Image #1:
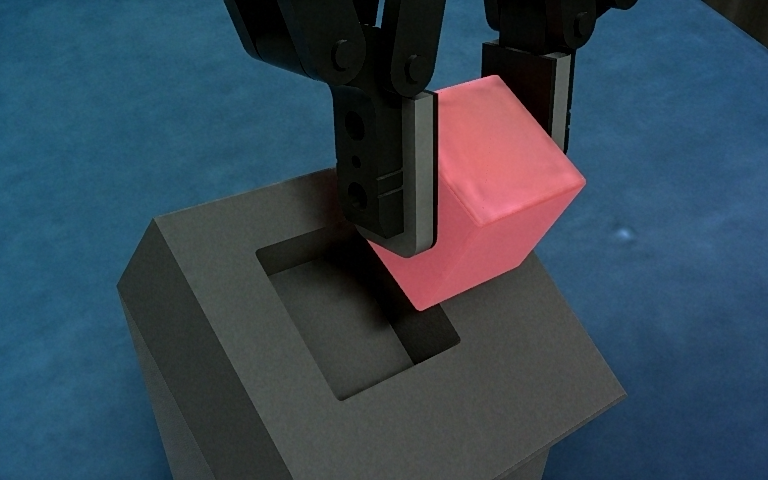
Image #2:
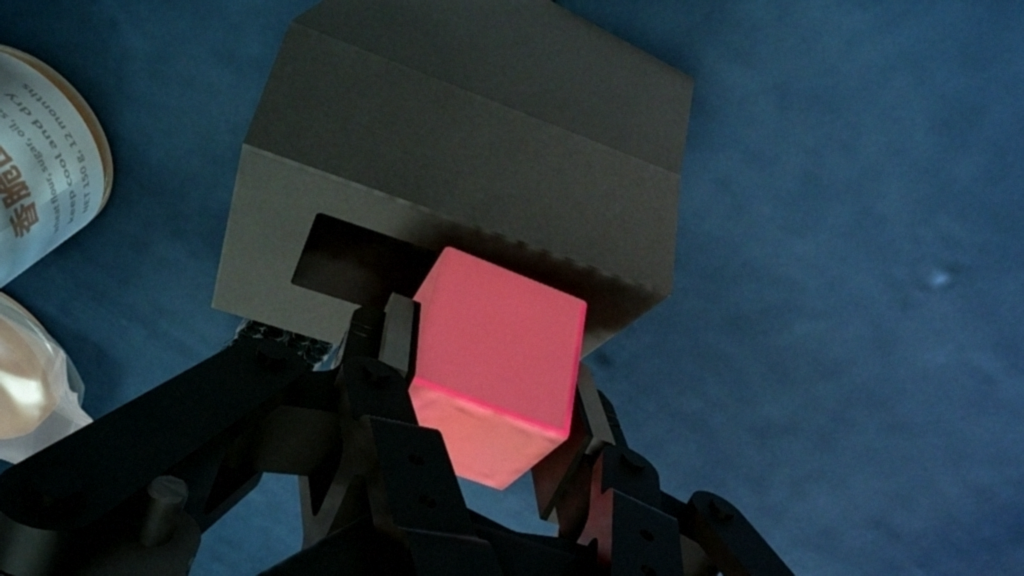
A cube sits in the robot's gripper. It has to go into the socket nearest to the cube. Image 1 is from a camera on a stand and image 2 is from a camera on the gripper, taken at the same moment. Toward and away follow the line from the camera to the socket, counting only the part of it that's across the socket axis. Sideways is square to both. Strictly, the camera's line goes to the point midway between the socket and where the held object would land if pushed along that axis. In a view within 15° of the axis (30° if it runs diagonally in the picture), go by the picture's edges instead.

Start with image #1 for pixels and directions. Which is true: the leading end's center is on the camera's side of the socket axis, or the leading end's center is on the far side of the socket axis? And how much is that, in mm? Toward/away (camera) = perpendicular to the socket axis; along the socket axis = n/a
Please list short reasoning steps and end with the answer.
Image #1: leading end at (429, 234), socket at (361, 298)
Image #2: leading end at (489, 309), socket at (382, 276)
Let g be the gap along the axis, d the offset away from image #1's camera, and s the offset to the right in image #1
s ≈ 0.8 mm
In image #1 it looks 23.7 mm out along the axis: 0.62 g + 0.78 d = 23.7
In image #2 it looks 1.3 mm out along the axis: 0.89 g - 0.08 d + 0.45 s = 1.3
Solving: g = 3.5 mm, d = 27.6 mm
Final answer: far side, 27.6 mm
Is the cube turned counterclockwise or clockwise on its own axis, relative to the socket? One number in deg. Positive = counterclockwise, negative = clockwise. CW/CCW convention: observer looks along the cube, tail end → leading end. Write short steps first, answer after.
Across its leading end, its midline runs from (390, 182) to (470, 289)
Matched to the socket, that would run from (390, 182) to (470, 289)
So it's rolled about 0°
Final answer: 0
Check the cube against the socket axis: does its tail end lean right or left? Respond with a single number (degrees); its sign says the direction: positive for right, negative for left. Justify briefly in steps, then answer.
Leading end at (429, 234)
30 mm back along its center line: (479, 159)
If it were straight, that would be at (494, 170)
The difference has a component of 18.2 px left
At about 4.33 px/mm, that's 18.2 / 4.33 = 4.2 mm
Its tail end leans asin(4.2 / 30) = 8° that way, so its leading end points right
Final answer: -8
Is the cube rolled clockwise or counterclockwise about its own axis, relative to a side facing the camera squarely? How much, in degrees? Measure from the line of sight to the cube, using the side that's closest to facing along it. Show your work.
Across its leading end, its midline runs from (390, 182) to (470, 289)
Square to the camera, that would run from (371, 195) to (488, 273)
So it's rolled about 27° clockwise
Final answer: clockwise, 27°
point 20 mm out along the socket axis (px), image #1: (401, 258)
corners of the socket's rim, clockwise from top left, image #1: (253, 250), (381, 208), (462, 342), (338, 403)
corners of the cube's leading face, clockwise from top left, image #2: (446, 242), (589, 300), (525, 365), (399, 318)
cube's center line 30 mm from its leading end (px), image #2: (465, 418)
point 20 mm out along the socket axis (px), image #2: (363, 350)
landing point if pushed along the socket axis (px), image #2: (492, 296)
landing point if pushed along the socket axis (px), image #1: (422, 241)
